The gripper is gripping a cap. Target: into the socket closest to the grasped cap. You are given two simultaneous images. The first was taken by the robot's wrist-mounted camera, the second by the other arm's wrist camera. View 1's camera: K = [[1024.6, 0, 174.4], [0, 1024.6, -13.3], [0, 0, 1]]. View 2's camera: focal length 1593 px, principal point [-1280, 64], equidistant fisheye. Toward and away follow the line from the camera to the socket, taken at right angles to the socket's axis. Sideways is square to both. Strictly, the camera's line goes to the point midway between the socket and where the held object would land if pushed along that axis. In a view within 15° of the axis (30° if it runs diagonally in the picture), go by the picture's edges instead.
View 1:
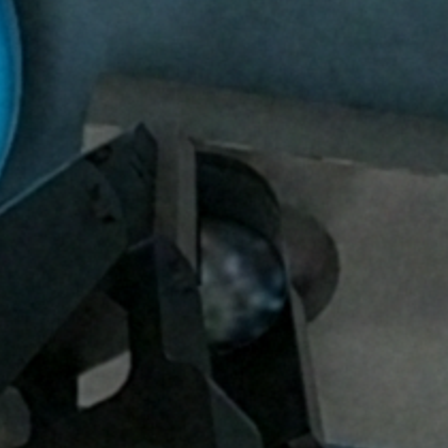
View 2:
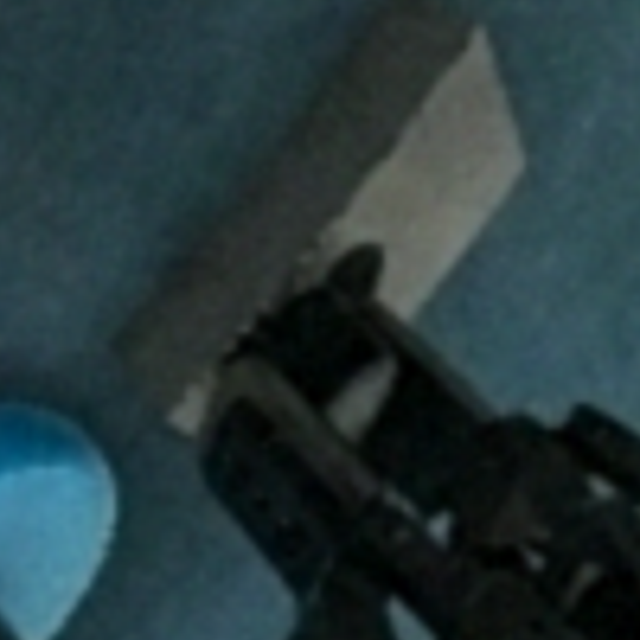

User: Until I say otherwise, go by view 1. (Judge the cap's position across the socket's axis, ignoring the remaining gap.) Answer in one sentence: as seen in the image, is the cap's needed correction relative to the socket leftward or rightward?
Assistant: Its needed correction is rightward.
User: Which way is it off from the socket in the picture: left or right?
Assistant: Left
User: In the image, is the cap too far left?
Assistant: Yes
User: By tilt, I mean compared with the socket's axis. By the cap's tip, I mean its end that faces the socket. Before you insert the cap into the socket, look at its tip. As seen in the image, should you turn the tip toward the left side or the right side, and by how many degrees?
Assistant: The right side, 1.9 degrees
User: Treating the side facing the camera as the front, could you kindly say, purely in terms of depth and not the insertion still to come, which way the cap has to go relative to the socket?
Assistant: Toward the back
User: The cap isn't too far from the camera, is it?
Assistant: No, it isn't.
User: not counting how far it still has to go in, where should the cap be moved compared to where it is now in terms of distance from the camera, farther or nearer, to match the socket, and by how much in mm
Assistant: farther, 11.9 mm
